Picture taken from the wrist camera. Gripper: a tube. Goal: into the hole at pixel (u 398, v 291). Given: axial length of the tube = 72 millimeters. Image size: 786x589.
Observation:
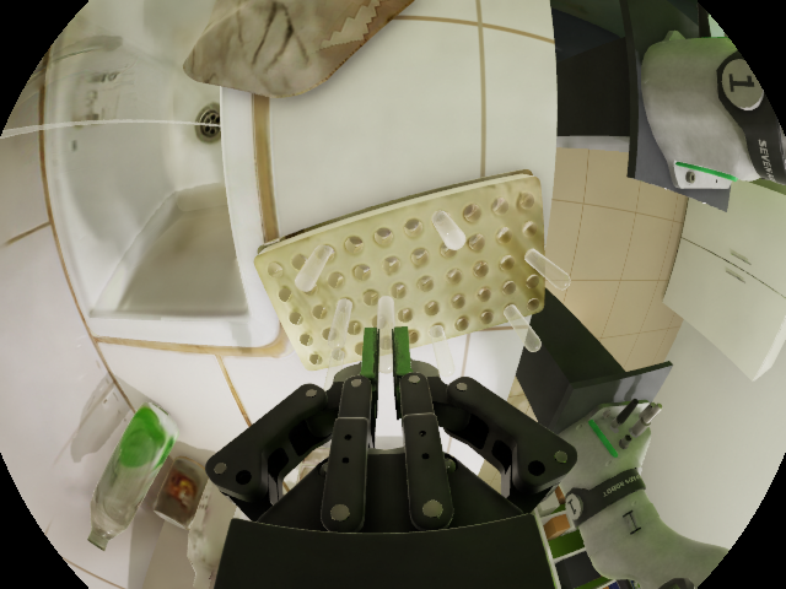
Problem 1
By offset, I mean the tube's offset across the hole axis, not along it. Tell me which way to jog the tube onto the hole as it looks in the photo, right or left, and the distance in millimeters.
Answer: Right, 9.4 millimeters

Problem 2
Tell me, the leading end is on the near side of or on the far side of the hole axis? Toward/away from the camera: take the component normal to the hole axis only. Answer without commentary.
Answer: Far side

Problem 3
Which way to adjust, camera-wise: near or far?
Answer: Near.

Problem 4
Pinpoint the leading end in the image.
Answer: (386, 302)

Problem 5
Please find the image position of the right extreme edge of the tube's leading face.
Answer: (394, 302)

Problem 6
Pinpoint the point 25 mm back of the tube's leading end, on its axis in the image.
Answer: (386, 321)

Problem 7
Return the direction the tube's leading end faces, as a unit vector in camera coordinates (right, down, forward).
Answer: [-0.02, -0.43, 0.90]

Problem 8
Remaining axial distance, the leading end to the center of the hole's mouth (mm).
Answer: 11.4 mm

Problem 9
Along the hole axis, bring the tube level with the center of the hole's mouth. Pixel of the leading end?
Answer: (386, 295)

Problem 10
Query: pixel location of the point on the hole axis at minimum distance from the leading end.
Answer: (399, 298)

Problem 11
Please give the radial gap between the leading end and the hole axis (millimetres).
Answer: 9.8 mm
